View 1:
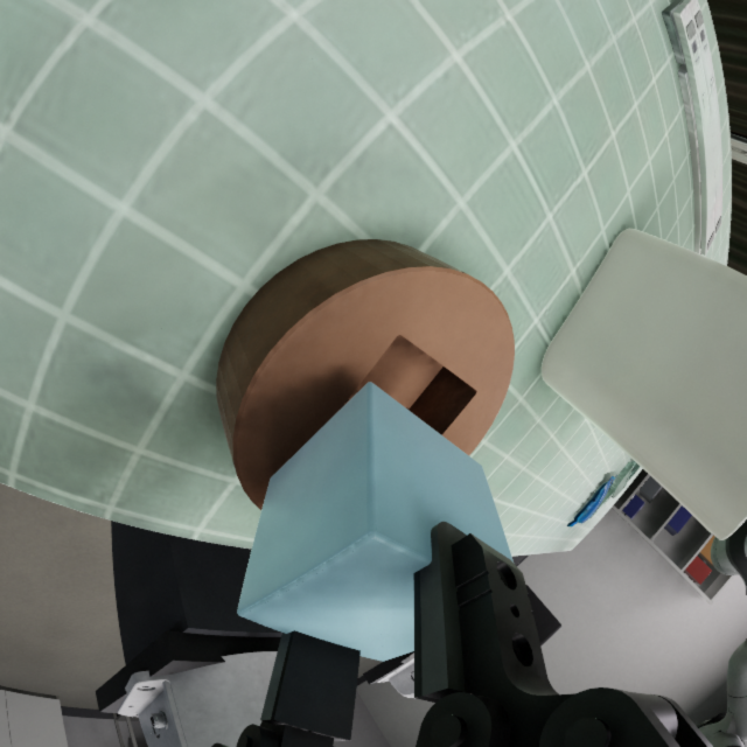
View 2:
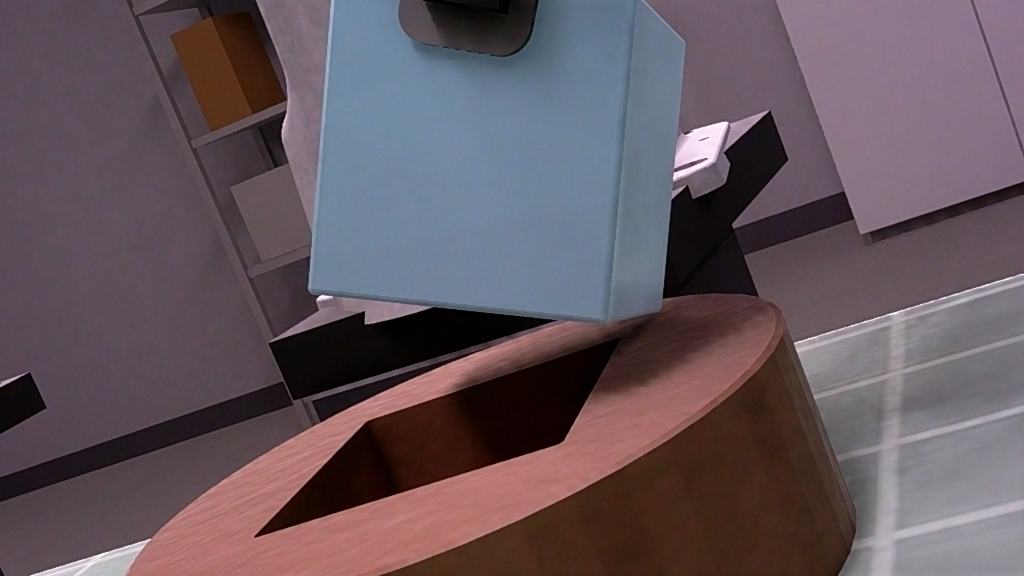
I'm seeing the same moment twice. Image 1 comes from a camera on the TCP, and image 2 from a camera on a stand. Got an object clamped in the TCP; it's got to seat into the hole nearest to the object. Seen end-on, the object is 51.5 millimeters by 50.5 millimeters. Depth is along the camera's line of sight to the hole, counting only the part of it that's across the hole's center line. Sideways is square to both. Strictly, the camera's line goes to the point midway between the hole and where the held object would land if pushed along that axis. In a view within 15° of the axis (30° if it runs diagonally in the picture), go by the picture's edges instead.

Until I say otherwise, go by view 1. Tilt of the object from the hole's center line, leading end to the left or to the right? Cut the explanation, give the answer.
right
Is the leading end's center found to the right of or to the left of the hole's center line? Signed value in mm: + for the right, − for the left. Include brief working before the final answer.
Leading end at [375, 474], hole at [397, 425]
Gap along the axis ≈ 16.1 mm
Pushed straight in, it lands at [354, 443]
Its miss has a component of 44.7 px to the left
Scale that way ≈ 2.76 px/mm
Offset = 44.7 / 2.76 = 16.2 mm
Final answer: -16.2
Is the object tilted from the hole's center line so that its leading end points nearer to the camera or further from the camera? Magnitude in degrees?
further, 18 degrees
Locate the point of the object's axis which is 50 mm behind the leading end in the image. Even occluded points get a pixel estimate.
[379, 614]
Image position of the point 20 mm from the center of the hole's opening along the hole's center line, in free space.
[426, 461]
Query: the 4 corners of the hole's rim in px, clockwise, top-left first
[399, 333], [477, 391], [395, 488], [297, 464]
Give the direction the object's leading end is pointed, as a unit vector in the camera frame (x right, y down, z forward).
[-0.01, -0.48, 0.88]
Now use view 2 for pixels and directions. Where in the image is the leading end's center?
[497, 304]
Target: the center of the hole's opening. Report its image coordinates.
[450, 430]
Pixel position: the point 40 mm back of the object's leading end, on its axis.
[516, 77]
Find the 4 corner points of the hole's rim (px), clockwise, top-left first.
[366, 420], [622, 336], [562, 443], [251, 539]
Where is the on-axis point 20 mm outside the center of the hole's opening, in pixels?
[406, 324]
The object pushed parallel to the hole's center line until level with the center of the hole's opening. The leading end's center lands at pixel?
[530, 386]
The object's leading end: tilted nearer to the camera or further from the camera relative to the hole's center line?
nearer
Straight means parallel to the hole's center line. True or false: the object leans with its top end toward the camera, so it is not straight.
False
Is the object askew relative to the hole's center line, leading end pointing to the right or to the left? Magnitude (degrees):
left, 27 degrees
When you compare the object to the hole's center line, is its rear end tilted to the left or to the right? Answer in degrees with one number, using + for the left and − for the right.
-27
